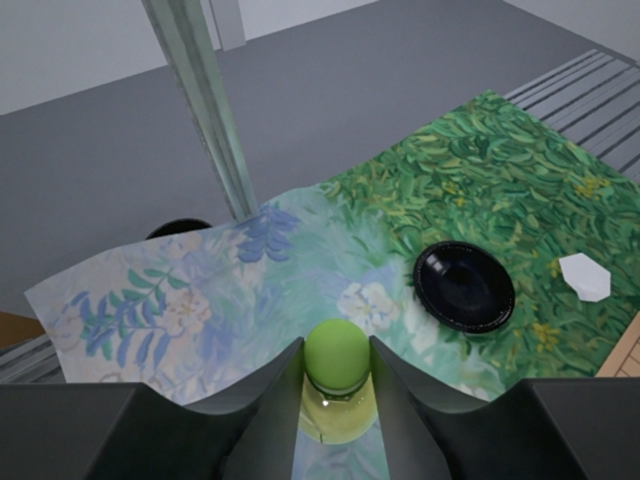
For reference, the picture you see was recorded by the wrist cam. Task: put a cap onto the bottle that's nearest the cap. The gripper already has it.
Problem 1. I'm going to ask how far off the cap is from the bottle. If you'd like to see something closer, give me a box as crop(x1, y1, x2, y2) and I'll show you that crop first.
crop(280, 300, 400, 420)
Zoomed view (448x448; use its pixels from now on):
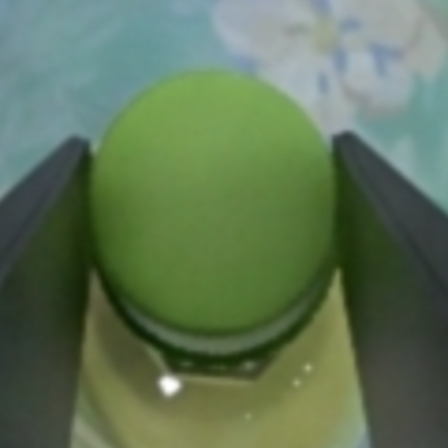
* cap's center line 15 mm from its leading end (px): (213, 202)
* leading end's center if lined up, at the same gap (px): (220, 265)
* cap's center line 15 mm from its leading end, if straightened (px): (222, 203)

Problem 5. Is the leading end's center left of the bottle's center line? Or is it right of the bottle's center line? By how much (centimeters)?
left, 0.05 cm

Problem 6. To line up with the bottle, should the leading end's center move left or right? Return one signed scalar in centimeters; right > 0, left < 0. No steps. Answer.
0.05
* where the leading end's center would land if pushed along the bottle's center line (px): (213, 228)
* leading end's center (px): (214, 224)

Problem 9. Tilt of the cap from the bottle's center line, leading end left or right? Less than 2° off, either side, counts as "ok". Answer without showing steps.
right

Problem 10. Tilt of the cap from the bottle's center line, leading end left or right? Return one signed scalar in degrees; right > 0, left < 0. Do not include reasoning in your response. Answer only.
4
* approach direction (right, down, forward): [-0.01, 0.51, 0.86]

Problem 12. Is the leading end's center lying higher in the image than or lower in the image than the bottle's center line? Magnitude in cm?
higher, 0.49 cm

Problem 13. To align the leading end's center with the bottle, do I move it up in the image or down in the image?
down
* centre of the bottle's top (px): (218, 269)

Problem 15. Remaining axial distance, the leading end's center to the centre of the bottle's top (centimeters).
Unclear when looking along the axis: roughly 0.00 to 1.10 cm. A side view would help.
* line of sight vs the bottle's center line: 8°
